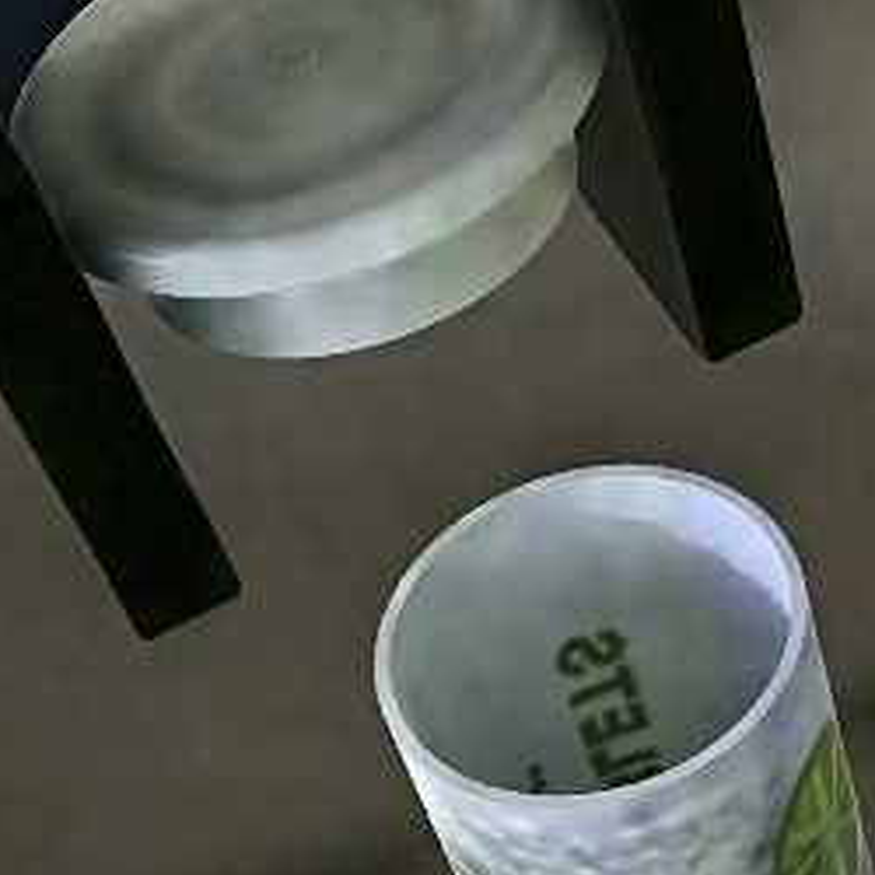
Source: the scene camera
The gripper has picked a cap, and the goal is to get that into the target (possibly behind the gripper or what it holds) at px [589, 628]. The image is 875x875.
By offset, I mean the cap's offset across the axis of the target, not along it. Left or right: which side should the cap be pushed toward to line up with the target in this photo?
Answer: right
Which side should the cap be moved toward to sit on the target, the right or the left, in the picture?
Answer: right
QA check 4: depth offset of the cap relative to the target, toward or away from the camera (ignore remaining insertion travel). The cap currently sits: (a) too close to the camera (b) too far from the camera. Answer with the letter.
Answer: b
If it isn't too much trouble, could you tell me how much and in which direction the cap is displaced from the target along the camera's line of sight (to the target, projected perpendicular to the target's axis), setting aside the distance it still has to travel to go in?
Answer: 8.1 mm away from the camera
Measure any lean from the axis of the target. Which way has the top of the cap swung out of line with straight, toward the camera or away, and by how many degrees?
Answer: Away from the camera, 4°
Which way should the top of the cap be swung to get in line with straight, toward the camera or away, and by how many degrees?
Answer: Toward the camera, 4°
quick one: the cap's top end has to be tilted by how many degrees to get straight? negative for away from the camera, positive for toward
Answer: +4°
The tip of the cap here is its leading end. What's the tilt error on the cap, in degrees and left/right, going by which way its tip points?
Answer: 2° right
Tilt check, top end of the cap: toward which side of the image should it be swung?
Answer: Right
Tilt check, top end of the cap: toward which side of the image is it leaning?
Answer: Left
